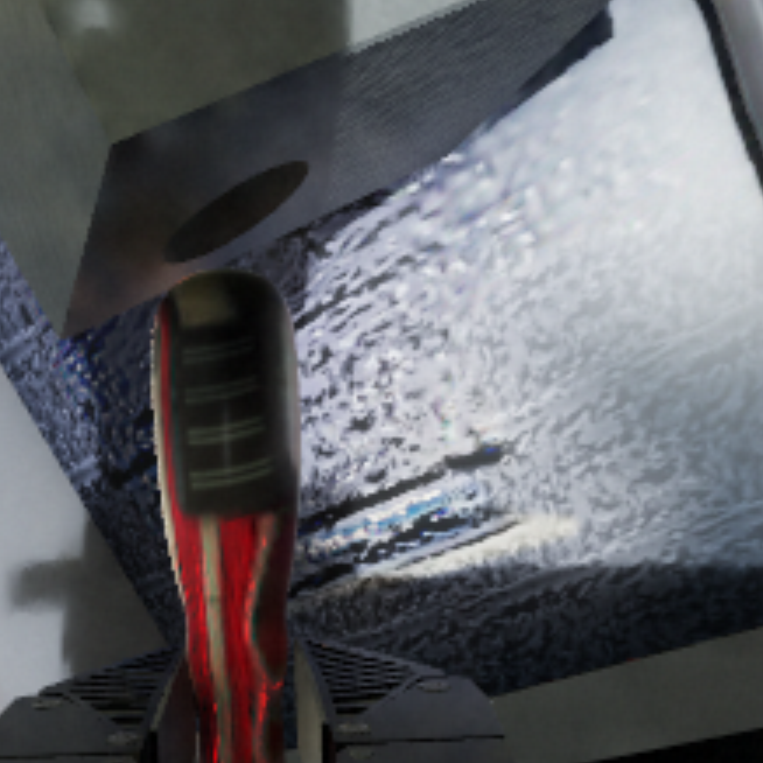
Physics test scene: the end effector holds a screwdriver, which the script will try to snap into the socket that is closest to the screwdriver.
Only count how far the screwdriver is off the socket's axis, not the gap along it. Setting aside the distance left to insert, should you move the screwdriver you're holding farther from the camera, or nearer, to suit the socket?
Nearer
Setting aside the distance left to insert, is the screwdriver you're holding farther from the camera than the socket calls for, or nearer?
Farther
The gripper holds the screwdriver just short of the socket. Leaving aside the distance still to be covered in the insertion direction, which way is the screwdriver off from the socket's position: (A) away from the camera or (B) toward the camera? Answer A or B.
A
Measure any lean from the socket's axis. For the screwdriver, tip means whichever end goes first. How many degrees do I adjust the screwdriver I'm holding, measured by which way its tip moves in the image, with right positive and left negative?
-26°
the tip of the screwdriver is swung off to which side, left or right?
right
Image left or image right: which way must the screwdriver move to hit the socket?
Image right
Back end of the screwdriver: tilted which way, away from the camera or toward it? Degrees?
Toward the camera, 4°
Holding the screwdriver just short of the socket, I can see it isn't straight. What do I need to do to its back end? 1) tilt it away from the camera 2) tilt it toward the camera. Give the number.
1
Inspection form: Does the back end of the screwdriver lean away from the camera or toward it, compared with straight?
The back end leans 4° toward the camera.
